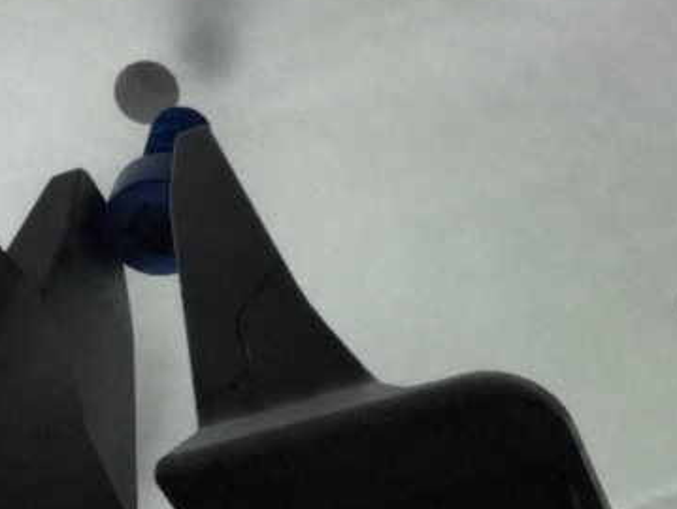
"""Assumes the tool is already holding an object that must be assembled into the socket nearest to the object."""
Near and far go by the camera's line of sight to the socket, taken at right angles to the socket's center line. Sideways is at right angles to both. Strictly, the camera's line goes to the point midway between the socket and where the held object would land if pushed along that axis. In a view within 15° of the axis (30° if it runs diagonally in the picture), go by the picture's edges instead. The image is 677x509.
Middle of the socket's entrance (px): (146, 92)
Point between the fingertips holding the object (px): (140, 182)
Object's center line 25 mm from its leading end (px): (158, 215)
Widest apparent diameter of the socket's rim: 65 px
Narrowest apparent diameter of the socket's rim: 60 px
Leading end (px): (181, 133)
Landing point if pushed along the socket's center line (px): (191, 114)
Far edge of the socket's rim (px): (131, 119)
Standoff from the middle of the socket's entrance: 8.3 mm
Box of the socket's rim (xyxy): [114, 61, 178, 123]
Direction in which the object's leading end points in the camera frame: [0.18, -0.36, 0.91]
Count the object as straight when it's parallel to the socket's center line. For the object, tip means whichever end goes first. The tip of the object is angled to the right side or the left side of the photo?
It is angled to the left side.
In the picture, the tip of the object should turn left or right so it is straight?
right
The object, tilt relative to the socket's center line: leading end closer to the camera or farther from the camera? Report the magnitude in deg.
Closer, 2°
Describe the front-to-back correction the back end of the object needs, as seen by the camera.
Leaning toward the camera
